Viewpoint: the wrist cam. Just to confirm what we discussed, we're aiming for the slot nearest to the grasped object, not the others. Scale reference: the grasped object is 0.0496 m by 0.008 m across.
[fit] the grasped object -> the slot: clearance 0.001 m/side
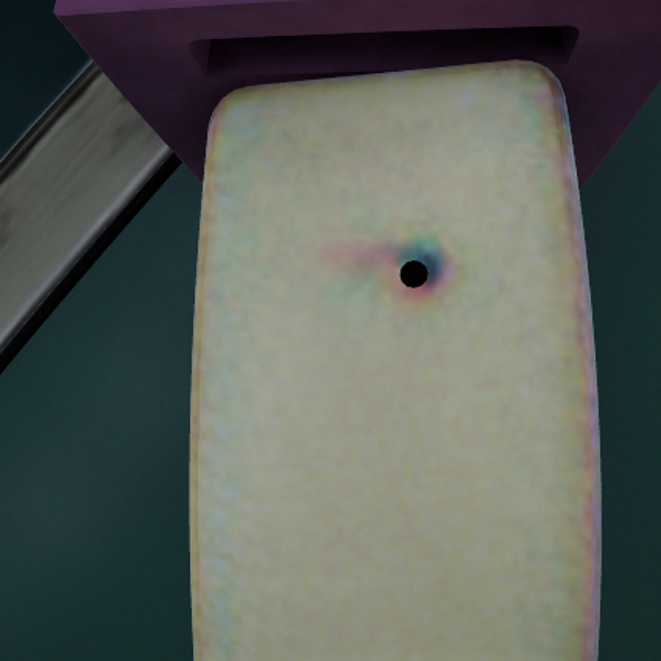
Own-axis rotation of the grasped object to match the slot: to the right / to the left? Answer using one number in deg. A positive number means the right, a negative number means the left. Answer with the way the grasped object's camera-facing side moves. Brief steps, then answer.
Across its leading end, its midline runs from (232, 95) to (542, 65)
Matched to the slot, that would run from (226, 87) to (539, 74)
So it's rolled about 7° to the left
Answer: 7
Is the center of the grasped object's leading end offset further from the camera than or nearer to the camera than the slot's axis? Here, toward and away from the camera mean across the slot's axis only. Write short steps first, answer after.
Leading end at (381, 81), slot at (383, 52)
Gap along the axis ≈ 0.5 mm
Pushed straight in, it lands at (381, 78)
Its miss has a component of 26.1 px further from the camera
Scale that way ≈ 3.62 px/mm
Offset = 26.1 / 3.62 = 7.2 mm
Answer: Further
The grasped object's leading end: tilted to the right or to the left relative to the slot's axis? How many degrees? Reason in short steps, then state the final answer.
Leading end at (381, 81)
50 mm back along its center line: (388, 454)
If it were straight, that would be at (385, 455)
The difference has a component of 3.2 px to the right
At about 8.47 px/mm, that's 3.2 / 8.47 = 0.4 mm
Its back end leans asin(0.4 / 50) = 0° that way
Answer: 0 deg
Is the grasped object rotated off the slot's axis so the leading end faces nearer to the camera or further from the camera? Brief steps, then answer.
If it were straight, the grasped object would be seen about 62° from end-on
It's seen about 64° from end-on
Its back end leans 64 - 62 = 2° further from the camera, so its leading end points nearer to the camera
Answer: Nearer
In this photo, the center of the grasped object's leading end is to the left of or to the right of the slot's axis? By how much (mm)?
Left, 0.3 mm
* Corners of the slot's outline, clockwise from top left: (183, 40), (583, 25), (567, 63), (205, 76)
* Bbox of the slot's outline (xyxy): [183, 25, 583, 76]
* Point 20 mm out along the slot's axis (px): (385, 199)
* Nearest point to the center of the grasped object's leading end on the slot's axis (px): (383, 55)
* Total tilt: 2 deg
